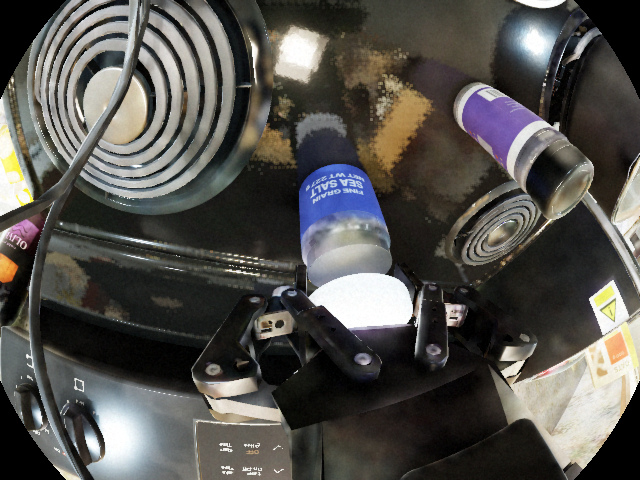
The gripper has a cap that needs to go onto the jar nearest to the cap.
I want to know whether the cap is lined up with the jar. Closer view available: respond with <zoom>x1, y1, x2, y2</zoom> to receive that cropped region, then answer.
<zoom>250, 160, 450, 360</zoom>
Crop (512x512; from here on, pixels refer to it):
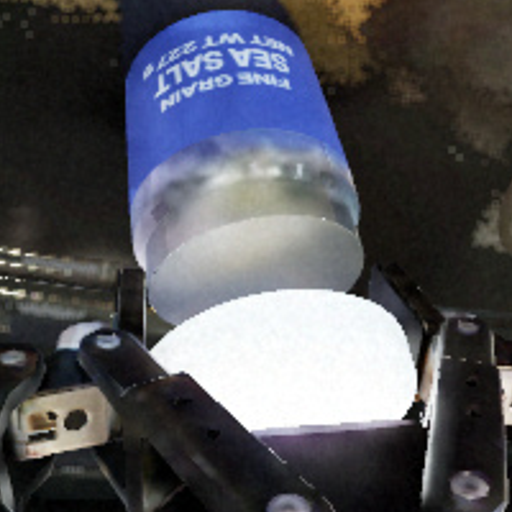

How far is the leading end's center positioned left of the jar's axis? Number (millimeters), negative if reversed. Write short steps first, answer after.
Leading end at (274, 379), jar at (258, 285)
Gap along the axis ≈ 27.0 mm
Pushed straight on, it lands at (256, 286)
Its miss has a component of 2.2 px left
Scale that way ≈ 3.79 px/mm
Offset = 2.2 / 3.79 = 0.6 mm
Answer: 0.6

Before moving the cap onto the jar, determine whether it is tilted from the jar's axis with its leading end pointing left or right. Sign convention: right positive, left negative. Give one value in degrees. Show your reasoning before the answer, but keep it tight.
Leading end at (274, 379)
10 mm back along its center line: (280, 414)
If it were straight, that would be at (281, 418)
The difference has a component of 0.4 px left
At about 4.29 px/mm, that's 0.4 / 4.29 = 0.1 mm
Its rear end leans asin(0.1 / 10) = 1° that way, so its leading end points right
Answer: 1

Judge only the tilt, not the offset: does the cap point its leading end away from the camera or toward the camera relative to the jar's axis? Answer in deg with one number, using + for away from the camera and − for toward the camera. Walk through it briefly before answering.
If it were straight, the cap would be seen about 69° from end-on
It's seen about 57° from end-on
Its rear end leans 69 - 57 = 12° toward the camera, so its leading end points away from the camera
Answer: 12

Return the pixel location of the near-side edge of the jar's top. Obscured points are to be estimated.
(245, 220)

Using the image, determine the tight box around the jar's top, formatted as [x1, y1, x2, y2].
[148, 216, 364, 336]

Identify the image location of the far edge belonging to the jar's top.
(267, 333)

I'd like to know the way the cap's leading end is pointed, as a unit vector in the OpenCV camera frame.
[-0.05, -0.64, 0.77]

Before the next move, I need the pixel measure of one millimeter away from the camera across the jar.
1.9

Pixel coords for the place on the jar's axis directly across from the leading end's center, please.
(276, 379)

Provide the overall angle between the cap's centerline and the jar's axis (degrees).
11°
